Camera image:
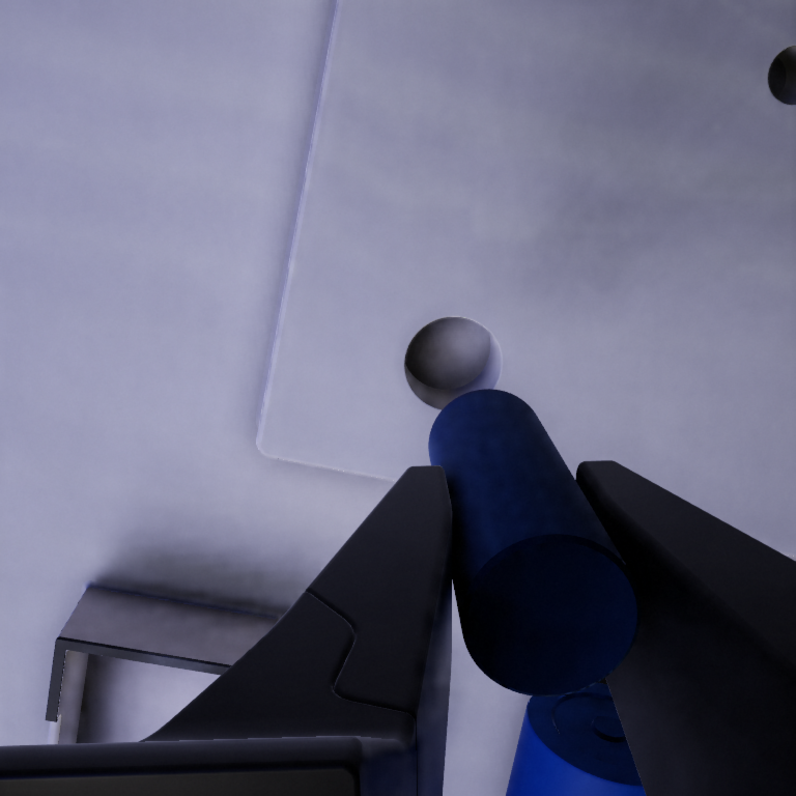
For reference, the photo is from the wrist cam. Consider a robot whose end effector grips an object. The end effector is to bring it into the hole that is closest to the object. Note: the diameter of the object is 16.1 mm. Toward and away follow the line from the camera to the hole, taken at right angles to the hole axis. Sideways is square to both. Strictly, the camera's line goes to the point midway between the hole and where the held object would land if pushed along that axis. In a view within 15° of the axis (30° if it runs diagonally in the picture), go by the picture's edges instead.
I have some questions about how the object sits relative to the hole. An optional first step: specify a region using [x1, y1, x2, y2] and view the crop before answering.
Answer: [300, 260, 710, 670]
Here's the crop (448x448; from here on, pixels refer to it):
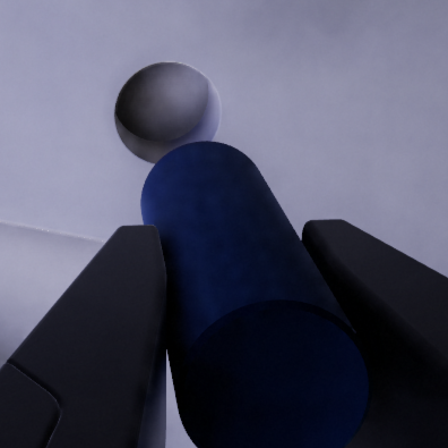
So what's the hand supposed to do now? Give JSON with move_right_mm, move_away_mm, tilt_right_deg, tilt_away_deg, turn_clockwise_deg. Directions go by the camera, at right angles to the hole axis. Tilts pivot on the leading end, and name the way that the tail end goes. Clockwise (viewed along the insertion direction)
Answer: {"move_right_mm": -0.3, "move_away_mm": -2.8, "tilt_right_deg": 0, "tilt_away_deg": 1, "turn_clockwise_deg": 0}
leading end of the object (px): (203, 201)
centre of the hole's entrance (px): (167, 114)
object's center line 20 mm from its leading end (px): (225, 259)
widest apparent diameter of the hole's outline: 105 px
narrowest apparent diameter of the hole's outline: 101 px
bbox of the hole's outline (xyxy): [115, 62, 219, 164]
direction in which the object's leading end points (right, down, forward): [-0.03, -0.27, 0.96]
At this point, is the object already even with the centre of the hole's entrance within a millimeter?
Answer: no
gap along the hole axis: 35.0 mm
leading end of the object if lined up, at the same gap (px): (193, 182)
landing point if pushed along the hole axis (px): (175, 129)
